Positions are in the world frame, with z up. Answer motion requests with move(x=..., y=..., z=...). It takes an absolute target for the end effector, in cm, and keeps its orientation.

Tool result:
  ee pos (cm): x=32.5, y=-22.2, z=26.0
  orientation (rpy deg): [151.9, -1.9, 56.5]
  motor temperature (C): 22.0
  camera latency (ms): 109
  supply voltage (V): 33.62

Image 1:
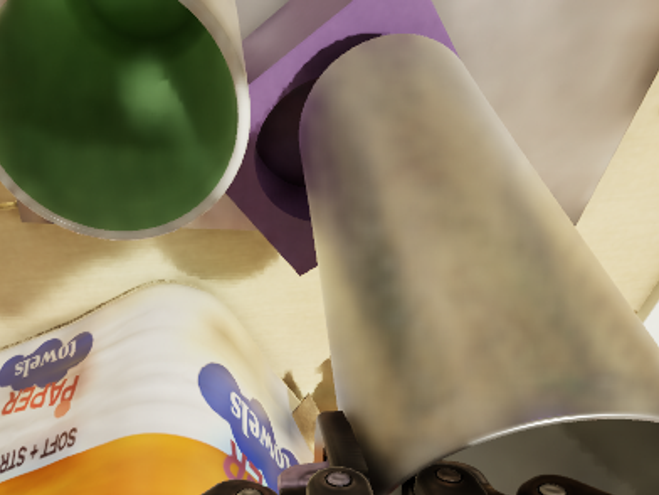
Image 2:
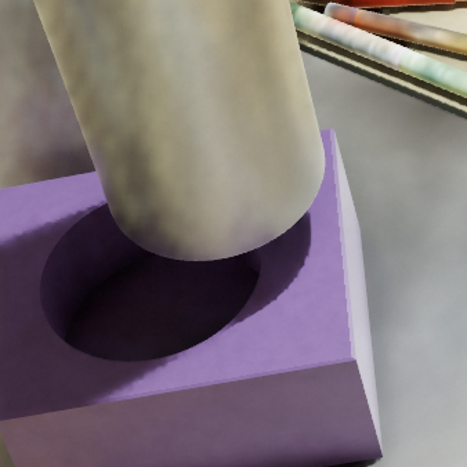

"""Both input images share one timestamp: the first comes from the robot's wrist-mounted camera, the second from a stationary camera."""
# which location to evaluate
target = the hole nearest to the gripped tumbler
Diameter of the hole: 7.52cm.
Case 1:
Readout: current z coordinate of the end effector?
26.0

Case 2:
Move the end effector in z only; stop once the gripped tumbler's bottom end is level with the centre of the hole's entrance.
move(x=32.5, y=-22.2, z=23.5)

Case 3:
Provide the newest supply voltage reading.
33.62 V
